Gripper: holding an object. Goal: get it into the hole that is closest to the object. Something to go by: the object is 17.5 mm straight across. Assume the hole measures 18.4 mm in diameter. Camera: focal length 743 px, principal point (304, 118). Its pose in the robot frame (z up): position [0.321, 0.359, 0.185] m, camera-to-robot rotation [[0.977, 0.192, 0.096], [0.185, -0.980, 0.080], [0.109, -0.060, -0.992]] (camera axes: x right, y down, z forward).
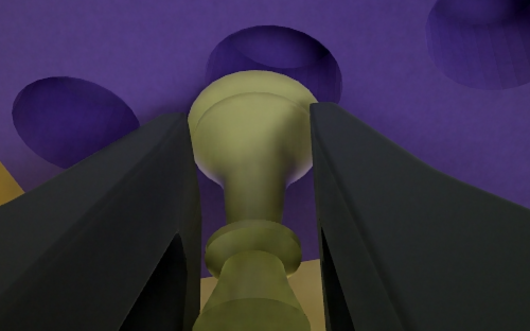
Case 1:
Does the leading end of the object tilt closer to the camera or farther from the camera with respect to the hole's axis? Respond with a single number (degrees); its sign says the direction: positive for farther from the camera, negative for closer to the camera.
1
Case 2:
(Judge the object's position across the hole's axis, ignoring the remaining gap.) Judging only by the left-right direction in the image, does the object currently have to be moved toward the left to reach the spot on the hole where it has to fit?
No
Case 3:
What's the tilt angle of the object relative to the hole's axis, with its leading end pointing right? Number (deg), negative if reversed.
-6
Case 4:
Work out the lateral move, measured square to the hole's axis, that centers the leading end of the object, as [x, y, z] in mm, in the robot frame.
[1.4, 1.5, 1.5]
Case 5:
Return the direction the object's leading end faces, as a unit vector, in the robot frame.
[-0.11, 0.68, -0.73]
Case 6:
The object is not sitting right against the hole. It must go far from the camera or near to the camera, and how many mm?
Near to the camera, by 2 mm.
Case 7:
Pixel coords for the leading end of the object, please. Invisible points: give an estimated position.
(256, 122)
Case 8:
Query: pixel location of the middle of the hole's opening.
(273, 83)
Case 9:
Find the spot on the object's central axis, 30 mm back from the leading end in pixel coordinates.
(258, 319)
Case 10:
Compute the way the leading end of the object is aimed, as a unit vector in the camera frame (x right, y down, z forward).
[-0.06, -0.64, 0.76]
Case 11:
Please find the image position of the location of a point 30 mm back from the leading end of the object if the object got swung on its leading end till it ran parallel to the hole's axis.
(225, 320)
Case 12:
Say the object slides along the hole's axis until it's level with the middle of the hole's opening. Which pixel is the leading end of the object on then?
(260, 93)
